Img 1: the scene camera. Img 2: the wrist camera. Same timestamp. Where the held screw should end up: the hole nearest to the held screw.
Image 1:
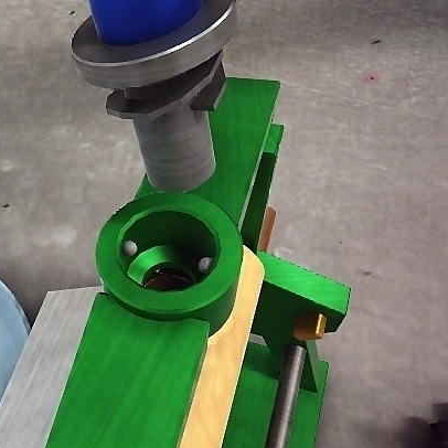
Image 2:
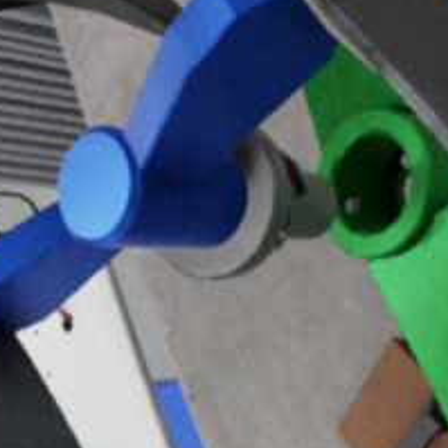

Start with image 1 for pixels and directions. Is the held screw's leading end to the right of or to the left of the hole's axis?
Right

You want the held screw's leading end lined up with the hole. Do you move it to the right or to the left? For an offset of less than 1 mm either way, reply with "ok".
Left

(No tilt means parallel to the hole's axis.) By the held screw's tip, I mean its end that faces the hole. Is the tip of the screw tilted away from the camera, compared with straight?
No

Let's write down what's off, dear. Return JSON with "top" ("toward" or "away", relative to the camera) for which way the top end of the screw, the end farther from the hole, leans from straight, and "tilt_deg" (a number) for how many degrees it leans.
{"top": "away", "tilt_deg": 12}

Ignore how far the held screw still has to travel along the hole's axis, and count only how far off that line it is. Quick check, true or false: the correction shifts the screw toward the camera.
True

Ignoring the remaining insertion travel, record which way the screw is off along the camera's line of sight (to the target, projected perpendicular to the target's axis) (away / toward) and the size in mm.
Away, 4.8 mm

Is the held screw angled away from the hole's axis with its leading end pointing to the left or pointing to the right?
Right

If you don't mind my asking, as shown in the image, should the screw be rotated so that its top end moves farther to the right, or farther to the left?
Its top end should move 8° farther to the right.
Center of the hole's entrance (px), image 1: (166, 247)
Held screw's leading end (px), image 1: (182, 176)
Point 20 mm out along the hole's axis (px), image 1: (162, 188)
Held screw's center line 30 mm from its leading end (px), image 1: (148, 20)
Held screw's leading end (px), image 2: (312, 206)
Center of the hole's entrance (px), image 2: (368, 182)
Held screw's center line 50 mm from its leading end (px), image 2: (106, 186)
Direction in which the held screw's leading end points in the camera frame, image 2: [0.61, 0.11, 0.78]
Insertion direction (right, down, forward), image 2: [0.78, 0.12, 0.61]
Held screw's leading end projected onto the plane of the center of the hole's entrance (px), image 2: (372, 211)
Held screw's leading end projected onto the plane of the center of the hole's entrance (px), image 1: (183, 227)

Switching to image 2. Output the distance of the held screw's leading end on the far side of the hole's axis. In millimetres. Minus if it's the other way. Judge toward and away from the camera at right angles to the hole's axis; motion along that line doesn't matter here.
-2.0
